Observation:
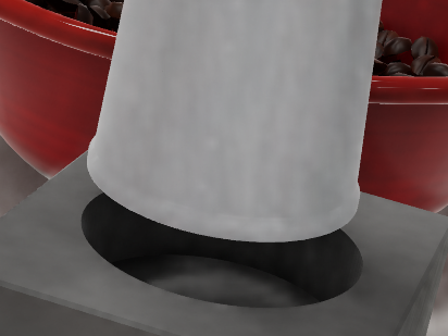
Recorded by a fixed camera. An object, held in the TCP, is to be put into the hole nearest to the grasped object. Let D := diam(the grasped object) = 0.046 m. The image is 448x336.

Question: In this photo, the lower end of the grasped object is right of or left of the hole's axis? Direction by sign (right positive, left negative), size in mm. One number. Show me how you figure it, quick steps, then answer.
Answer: Leading end at [223, 182], hole at [223, 238]
Gap along the axis ≈ 9.2 mm
Pushed straight in, it lands at [214, 231]
Its miss has a component of 10.5 px left
Scale that way ≈ 5.87 px/mm
Offset = 10.5 / 5.87 = 1.8 mm
Final answer: -1.8
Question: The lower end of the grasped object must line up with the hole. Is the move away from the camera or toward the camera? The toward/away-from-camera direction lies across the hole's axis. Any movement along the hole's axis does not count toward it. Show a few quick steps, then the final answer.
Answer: Leading end at [223, 182], hole at [223, 238]
Gap along the axis ≈ 9.2 mm
Pushed straight in, it lands at [214, 231]
Its miss has a component of 5.5 px away from the camera
Scale that way ≈ 2.44 px/mm
Offset = 5.5 / 2.44 = 2.3 mm
Final answer: toward
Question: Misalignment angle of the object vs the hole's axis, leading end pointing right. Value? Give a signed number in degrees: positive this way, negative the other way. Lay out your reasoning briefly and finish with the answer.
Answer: Leading end at [223, 182]
20 mm back along its center line: [242, 70]
If it were straight, that would be at [243, 70]
The difference has a component of 0.9 px left
At about 6.17 px/mm, that's 0.9 / 6.17 = 0.1 mm
Its upper end leans asin(0.1 / 20) = 0° that way
Final answer: 0
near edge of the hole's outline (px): [212, 302]
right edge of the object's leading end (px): [357, 206]
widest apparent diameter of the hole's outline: 285 px
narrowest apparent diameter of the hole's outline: 120 px
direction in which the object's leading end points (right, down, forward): [-0.18, 0.87, 0.45]
